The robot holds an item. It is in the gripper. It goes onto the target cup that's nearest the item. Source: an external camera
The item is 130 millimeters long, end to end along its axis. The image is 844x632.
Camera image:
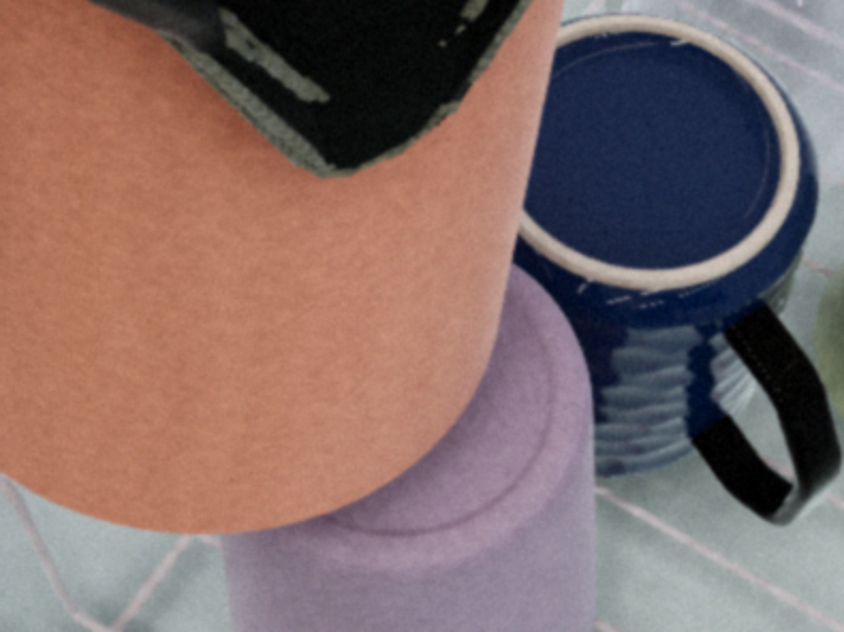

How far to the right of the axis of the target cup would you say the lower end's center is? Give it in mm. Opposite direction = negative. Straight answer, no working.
-24
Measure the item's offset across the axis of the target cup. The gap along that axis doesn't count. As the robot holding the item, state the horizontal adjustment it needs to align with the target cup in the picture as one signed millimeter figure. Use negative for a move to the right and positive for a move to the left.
-24 mm
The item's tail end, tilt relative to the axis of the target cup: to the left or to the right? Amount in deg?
right, 9°
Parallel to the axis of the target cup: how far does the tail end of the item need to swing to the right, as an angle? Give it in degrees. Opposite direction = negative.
-9
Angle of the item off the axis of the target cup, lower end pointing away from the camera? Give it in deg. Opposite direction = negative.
-1
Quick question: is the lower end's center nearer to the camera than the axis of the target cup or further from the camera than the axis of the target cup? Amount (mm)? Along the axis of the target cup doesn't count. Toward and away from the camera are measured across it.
further, 21 mm
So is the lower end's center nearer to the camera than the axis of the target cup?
no
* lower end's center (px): (219,267)
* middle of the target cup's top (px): (403,388)
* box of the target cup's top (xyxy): [213, 229, 586, 567]
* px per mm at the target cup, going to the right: 6.4
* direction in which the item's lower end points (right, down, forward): [-0.30, 0.49, 0.82]
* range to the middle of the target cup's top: 22.7 cm
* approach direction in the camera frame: [-0.15, 0.45, 0.88]
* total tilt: 9°
